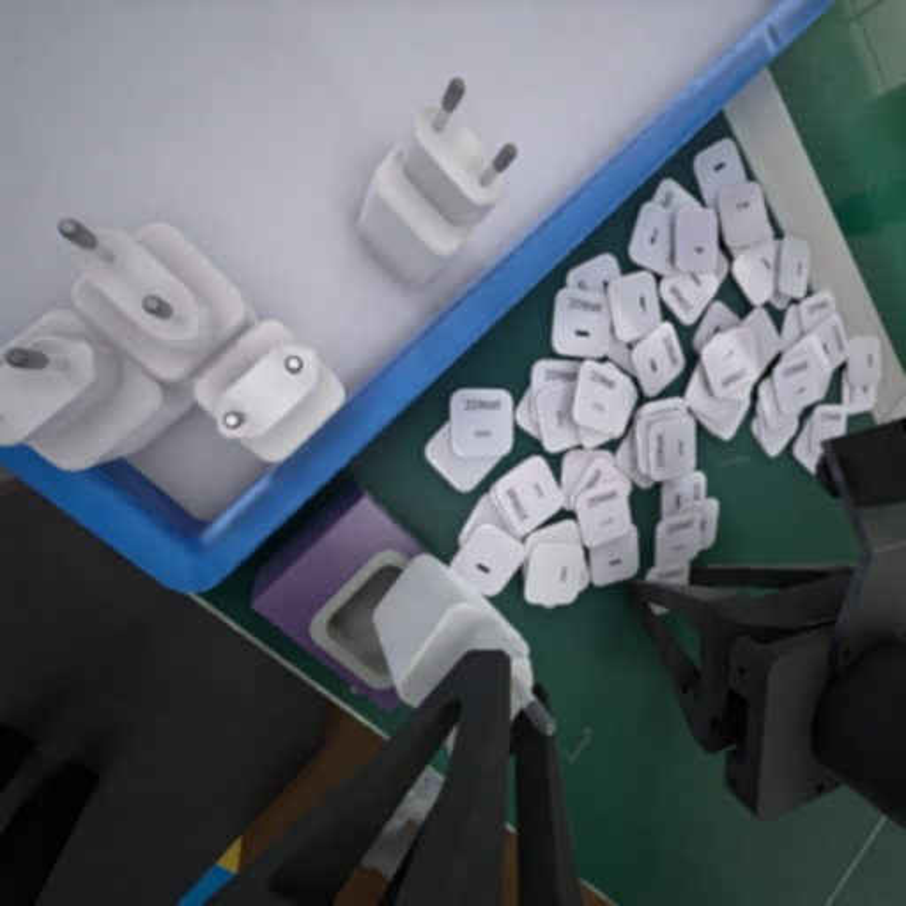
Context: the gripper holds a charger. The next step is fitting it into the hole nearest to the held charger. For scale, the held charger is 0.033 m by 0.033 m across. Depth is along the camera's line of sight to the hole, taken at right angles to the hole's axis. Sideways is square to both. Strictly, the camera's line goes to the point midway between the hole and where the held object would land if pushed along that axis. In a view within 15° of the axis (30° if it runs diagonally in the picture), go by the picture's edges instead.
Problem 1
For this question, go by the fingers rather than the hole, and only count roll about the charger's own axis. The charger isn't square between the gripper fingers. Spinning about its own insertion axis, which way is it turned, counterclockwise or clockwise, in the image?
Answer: counterclockwise

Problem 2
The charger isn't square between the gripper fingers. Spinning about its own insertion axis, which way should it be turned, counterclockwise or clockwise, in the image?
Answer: clockwise

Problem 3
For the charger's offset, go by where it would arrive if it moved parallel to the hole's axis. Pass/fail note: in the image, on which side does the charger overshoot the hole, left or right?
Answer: Right

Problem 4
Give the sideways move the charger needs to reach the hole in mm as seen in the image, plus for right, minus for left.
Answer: -16 mm

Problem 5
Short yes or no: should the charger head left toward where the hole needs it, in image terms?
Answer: Yes

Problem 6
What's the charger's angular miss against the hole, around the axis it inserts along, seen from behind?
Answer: 8 degrees counterclockwise

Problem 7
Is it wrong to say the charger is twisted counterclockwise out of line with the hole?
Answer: No
